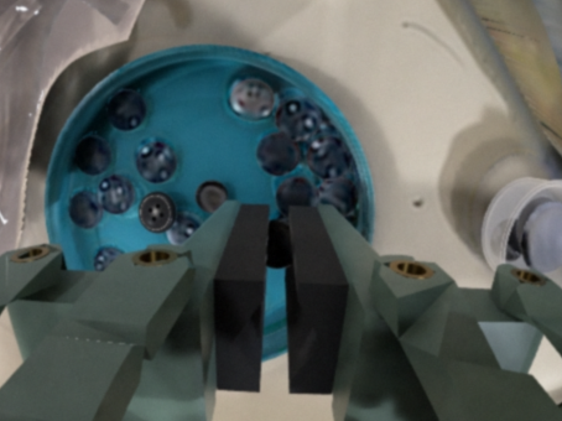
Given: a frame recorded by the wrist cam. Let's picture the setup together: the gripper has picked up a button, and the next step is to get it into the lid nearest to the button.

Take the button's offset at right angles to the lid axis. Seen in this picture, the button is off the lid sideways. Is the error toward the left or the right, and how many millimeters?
Toward the right, 23 mm

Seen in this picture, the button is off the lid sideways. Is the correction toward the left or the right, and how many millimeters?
Toward the left, 23 mm

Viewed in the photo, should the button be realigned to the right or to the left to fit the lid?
Left

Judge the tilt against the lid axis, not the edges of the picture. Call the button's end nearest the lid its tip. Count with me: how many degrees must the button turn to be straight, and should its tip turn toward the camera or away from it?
10 degrees, toward the camera.

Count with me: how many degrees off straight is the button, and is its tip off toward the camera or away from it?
10 degrees, away from the camera.

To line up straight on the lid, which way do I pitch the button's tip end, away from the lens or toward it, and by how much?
Toward the lens, 10°
